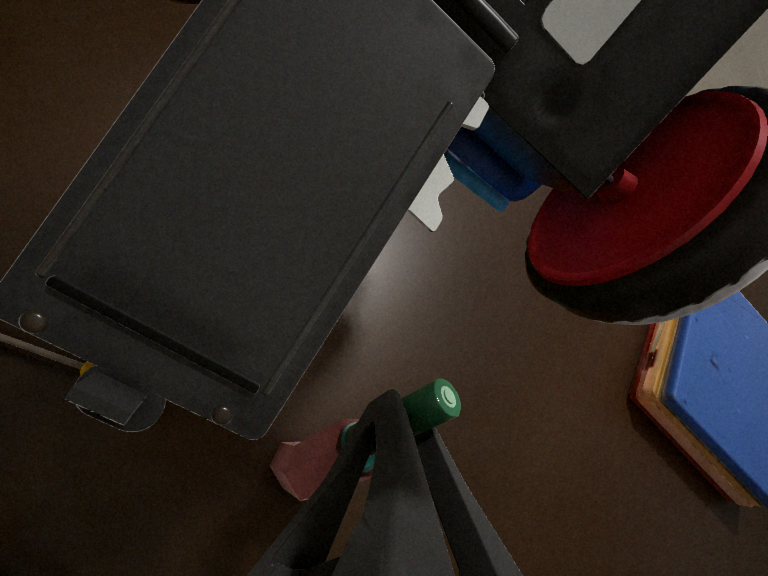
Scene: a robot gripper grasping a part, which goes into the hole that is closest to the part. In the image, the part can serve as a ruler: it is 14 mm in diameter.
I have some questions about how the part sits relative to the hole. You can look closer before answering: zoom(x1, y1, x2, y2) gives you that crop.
zoom(260, 360, 440, 540)
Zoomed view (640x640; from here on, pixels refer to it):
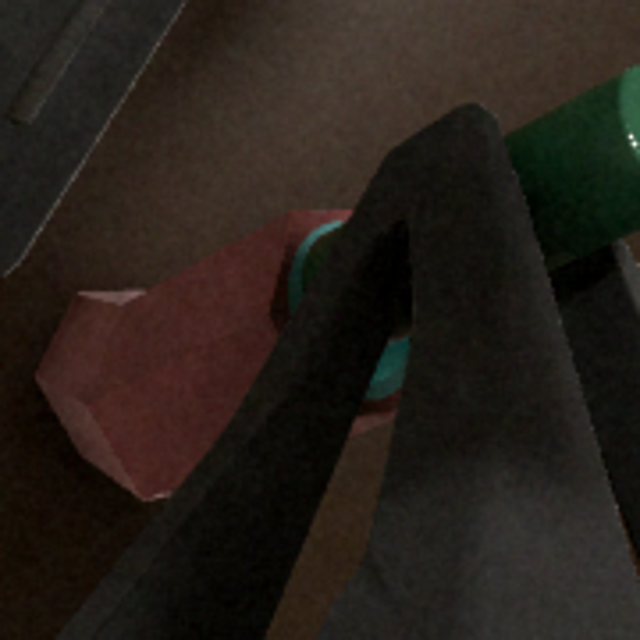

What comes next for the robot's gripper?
Move the part 2.0 mm toward the bottom of the picture and 2.8 mm further from the camera. Then slide it straight in.
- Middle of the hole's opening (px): (357, 307)
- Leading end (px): (345, 293)
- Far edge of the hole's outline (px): (402, 285)
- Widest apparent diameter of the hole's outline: 150 px
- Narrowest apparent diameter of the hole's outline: 103 px
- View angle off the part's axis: 44 degrees
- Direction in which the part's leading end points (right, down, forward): [-0.68, 0.53, 0.51]
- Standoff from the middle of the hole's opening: 2.1 mm
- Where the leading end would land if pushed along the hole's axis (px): (334, 298)
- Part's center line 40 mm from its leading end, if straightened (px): (598, 170)
